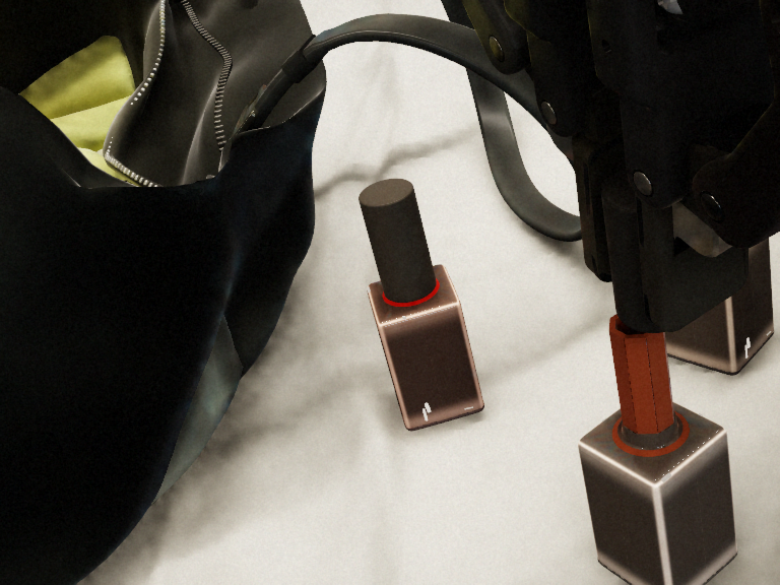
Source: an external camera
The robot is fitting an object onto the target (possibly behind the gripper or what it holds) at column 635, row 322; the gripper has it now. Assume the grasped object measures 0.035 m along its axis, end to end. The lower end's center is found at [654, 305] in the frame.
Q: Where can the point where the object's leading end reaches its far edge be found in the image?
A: [651, 278]
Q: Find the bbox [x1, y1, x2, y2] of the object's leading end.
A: [615, 278, 695, 334]
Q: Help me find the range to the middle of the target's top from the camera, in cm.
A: 25.8 cm
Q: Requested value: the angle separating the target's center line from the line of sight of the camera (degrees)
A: 55°
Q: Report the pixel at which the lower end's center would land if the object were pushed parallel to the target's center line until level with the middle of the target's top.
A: [658, 336]
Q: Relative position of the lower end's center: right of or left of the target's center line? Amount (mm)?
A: right, 4.6 mm
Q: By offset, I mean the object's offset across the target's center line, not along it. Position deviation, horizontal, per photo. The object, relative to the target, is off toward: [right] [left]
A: Right
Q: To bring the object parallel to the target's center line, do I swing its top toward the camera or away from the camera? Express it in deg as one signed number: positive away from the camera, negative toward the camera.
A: 12
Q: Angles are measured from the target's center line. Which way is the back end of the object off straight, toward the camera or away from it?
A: Toward the camera, by 12°.
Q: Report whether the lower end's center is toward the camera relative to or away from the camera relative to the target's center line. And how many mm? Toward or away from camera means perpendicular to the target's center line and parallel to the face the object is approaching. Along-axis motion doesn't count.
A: toward, 6.2 mm
